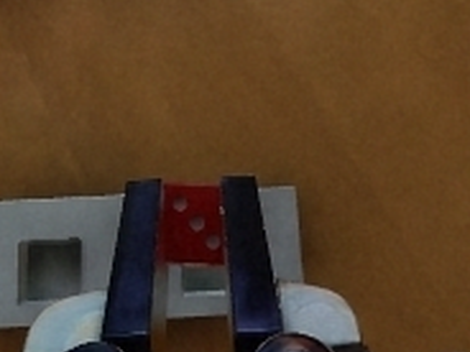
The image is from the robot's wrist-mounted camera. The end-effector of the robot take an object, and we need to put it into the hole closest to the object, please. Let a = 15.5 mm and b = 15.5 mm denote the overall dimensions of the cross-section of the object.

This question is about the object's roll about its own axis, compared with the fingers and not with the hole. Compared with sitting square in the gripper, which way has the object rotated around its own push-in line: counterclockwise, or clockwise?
It has rotated clockwise, by 6 degrees.
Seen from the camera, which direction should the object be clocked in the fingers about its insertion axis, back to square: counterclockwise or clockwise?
counterclockwise
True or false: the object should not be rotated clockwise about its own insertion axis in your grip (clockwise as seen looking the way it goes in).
True
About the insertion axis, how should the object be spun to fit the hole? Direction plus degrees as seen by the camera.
CCW 6°
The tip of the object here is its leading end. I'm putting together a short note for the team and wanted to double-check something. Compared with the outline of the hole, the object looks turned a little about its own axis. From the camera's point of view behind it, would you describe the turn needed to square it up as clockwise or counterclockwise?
Counterclockwise
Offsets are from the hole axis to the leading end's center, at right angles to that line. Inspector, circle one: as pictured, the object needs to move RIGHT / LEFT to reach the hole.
Right
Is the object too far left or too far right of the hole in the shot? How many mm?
Left, 3.9 mm
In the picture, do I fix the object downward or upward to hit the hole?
Fix it downward in the picture.
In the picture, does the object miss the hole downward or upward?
It misses upward in the picture.
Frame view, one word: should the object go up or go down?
down
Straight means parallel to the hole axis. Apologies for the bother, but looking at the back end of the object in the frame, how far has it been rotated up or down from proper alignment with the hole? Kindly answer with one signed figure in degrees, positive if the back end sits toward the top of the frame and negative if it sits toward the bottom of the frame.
+9°
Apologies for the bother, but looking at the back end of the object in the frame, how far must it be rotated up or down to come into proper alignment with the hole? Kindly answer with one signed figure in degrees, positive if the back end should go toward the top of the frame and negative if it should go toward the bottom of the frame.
-9°
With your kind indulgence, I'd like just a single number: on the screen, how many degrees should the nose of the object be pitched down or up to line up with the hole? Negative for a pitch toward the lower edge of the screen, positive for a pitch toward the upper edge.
+9°
